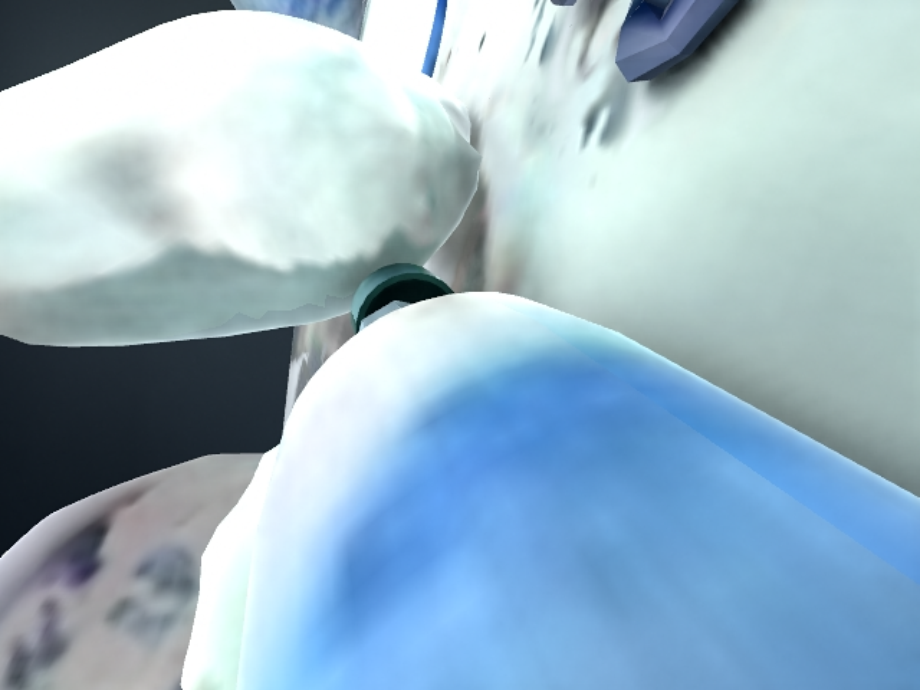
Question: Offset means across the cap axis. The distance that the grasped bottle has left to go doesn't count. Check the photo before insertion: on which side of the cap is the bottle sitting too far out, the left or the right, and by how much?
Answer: The left, 4.4 mm

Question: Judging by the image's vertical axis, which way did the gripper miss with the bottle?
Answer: Down
